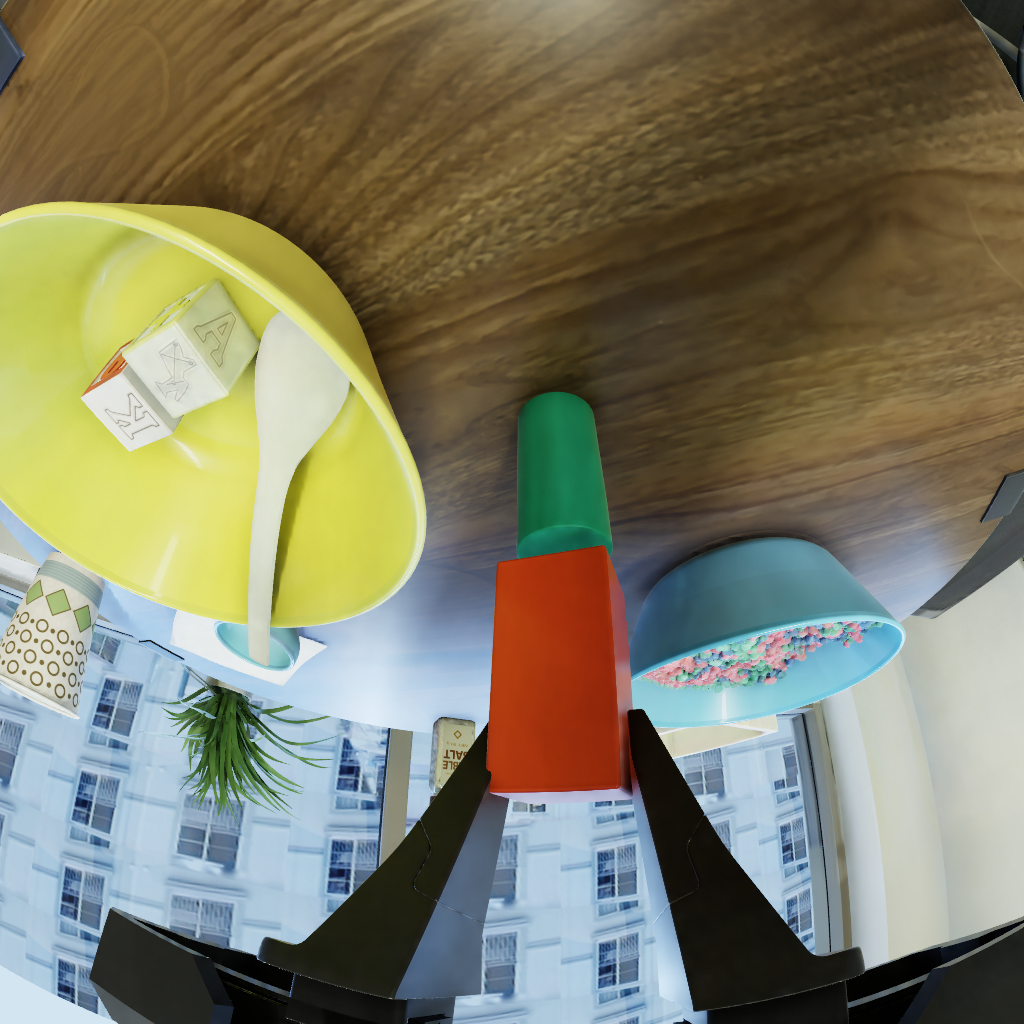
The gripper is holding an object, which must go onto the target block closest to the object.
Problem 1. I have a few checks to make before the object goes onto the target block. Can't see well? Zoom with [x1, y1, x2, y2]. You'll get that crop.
[310, 460, 760, 910]
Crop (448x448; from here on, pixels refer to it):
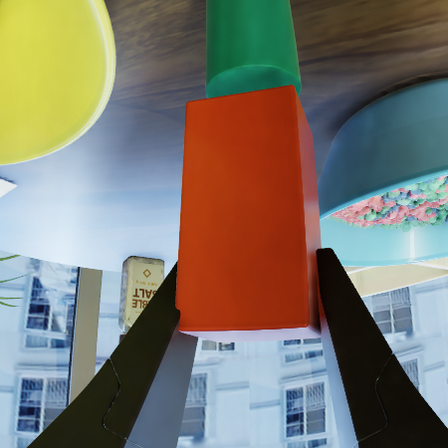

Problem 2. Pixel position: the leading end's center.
[253, 118]

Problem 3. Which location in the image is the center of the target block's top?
[253, 93]

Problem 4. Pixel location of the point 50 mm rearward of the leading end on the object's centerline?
[256, 298]

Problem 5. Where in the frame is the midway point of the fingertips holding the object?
[260, 258]

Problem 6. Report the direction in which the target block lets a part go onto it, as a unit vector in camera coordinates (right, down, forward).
[0.02, -0.80, 0.61]

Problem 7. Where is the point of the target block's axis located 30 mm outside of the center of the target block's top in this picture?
[257, 187]

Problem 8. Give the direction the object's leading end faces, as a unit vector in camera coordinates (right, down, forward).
[0.03, -0.80, 0.60]

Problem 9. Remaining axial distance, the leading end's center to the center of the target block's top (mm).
10.4 mm

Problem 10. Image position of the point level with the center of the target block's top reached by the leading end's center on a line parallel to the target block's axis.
[251, 87]

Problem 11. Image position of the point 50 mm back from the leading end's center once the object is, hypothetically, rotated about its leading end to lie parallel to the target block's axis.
[257, 298]

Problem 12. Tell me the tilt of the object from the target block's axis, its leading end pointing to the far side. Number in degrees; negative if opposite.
0

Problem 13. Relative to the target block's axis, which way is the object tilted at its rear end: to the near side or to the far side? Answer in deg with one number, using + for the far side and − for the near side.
0

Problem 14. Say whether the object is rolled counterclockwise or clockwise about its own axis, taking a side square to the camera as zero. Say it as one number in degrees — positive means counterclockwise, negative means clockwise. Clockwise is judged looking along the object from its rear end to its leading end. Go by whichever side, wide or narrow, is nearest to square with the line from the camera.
14

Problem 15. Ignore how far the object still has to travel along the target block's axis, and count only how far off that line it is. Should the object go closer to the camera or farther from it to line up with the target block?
Farther

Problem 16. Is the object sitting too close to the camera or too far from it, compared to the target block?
Too close

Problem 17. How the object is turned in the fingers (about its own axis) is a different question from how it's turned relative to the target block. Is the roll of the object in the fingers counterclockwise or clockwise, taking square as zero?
counterclockwise

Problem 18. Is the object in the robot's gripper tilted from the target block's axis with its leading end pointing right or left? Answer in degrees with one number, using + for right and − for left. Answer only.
0

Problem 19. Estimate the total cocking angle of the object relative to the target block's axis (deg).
0 degrees
